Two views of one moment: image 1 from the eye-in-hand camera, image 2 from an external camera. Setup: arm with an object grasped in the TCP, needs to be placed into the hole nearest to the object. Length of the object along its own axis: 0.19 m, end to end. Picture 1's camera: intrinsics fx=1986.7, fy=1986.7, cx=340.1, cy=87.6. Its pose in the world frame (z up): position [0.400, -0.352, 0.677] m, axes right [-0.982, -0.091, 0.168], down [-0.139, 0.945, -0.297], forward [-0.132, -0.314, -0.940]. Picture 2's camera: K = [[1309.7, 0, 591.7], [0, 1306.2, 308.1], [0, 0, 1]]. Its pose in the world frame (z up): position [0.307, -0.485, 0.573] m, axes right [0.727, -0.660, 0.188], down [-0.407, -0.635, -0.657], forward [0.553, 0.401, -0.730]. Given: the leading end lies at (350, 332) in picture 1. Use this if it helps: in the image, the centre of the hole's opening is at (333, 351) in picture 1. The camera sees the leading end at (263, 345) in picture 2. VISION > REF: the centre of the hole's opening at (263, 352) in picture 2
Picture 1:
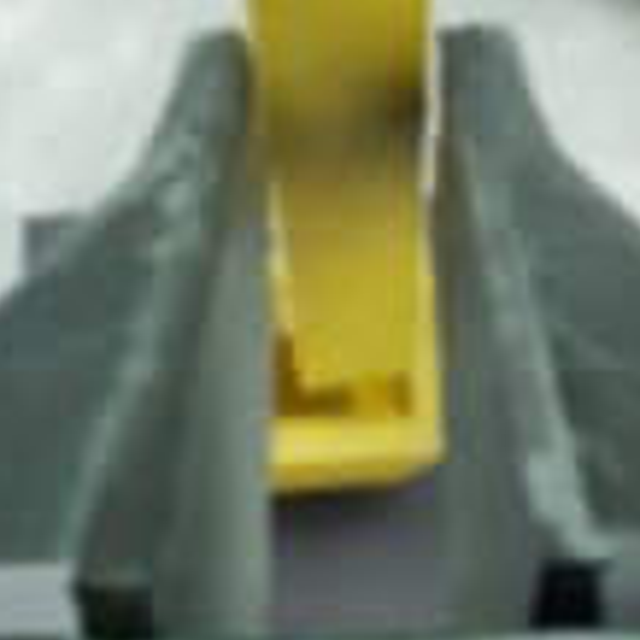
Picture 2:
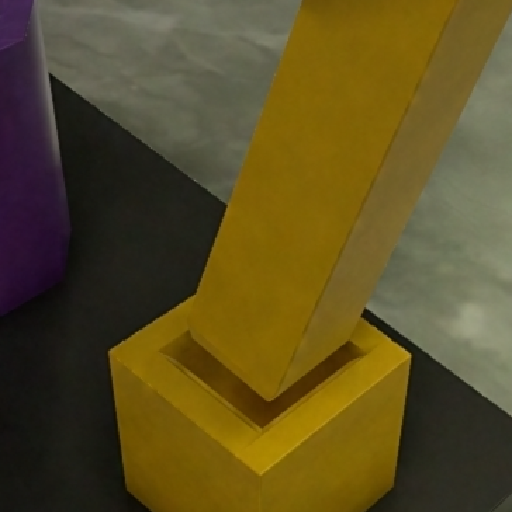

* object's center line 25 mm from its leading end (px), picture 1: (345, 253)
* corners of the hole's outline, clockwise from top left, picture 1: (257, 286), (395, 278), (409, 417), (269, 427)
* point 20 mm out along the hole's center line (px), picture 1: (363, 320)
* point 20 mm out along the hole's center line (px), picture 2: (264, 240)
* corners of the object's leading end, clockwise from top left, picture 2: (185, 337), (258, 288), (336, 353), (268, 407)
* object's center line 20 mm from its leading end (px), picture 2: (310, 235)
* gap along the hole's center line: 4 mm
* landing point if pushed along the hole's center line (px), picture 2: (262, 366)
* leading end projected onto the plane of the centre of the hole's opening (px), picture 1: (345, 338)
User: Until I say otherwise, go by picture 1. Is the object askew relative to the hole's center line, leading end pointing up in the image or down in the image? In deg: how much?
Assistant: 9° down
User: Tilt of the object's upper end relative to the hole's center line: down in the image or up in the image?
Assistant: up
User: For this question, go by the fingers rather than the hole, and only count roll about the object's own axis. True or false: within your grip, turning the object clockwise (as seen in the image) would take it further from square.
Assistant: False
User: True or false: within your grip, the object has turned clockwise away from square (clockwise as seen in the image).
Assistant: False
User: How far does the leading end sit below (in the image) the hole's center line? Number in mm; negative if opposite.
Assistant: -2
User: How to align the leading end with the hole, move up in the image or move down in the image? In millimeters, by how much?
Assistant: 2 mm down
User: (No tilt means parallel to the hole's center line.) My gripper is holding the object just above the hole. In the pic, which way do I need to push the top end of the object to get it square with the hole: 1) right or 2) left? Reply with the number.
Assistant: 1
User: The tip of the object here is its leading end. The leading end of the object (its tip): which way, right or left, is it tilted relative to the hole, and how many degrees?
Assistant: Right, 11°
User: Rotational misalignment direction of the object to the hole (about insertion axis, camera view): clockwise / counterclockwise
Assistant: counterclockwise
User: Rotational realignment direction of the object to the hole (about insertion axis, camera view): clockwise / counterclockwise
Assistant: clockwise
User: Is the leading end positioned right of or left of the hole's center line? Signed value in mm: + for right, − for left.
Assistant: 1
